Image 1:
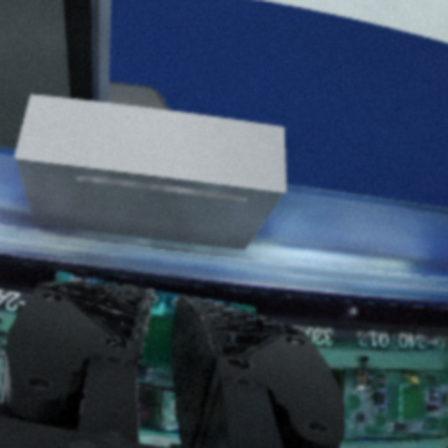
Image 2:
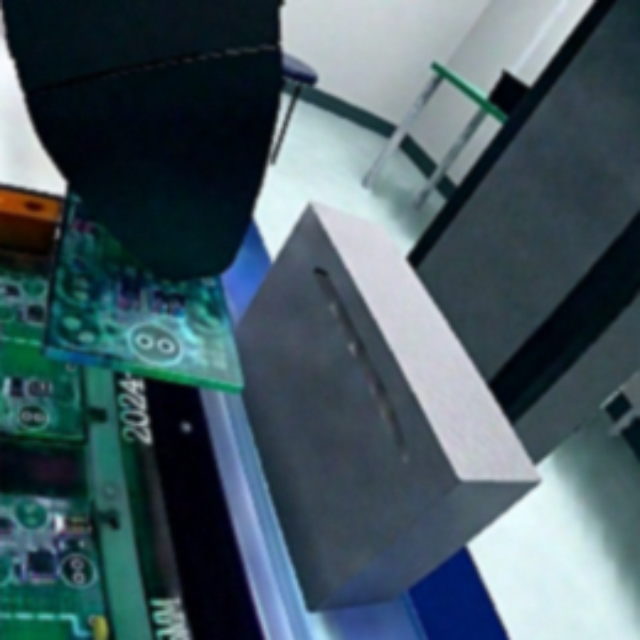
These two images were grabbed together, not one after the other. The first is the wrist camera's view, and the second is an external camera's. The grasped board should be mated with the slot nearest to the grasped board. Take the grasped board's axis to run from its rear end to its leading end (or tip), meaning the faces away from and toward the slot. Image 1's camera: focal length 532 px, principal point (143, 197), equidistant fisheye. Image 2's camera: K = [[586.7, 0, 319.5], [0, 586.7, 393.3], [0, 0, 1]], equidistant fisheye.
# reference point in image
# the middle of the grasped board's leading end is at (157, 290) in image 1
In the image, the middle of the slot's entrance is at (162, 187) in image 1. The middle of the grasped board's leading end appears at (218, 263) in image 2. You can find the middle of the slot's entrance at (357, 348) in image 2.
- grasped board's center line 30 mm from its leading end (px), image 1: (141, 380)
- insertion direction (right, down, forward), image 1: [0.11, -0.89, 0.44]
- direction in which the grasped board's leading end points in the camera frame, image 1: [0.17, -0.88, 0.45]
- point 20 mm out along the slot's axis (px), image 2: (289, 334)
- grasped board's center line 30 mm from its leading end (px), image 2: (70, 223)
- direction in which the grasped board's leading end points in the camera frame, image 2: [0.83, 0.17, 0.53]
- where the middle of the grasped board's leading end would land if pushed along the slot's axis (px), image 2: (390, 306)
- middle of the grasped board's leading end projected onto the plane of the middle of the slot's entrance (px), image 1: (168, 169)
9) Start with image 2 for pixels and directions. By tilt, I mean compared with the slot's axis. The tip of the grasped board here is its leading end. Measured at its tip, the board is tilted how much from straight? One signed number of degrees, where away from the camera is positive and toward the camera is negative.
-2.8°
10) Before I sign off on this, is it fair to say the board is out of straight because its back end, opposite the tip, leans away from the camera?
Yes
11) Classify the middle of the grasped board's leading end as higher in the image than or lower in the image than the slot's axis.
higher
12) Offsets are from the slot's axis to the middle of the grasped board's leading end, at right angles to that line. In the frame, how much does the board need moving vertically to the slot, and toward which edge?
12 mm, toward the bottom edge
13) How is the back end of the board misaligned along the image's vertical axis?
Tilted up
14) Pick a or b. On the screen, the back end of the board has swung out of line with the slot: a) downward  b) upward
b
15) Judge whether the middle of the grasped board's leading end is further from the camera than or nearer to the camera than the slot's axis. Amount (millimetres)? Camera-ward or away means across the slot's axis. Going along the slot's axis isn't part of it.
nearer, 9 mm
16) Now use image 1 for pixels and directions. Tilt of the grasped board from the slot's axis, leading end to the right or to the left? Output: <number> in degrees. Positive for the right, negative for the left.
+3.8
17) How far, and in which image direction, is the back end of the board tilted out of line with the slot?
3.8° to the left
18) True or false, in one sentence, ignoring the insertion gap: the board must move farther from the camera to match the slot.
True, it must move farther from the camera.
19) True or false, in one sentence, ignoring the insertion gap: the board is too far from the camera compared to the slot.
False, it is not too far from the camera.
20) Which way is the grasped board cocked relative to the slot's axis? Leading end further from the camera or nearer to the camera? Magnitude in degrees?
further, 0.9°
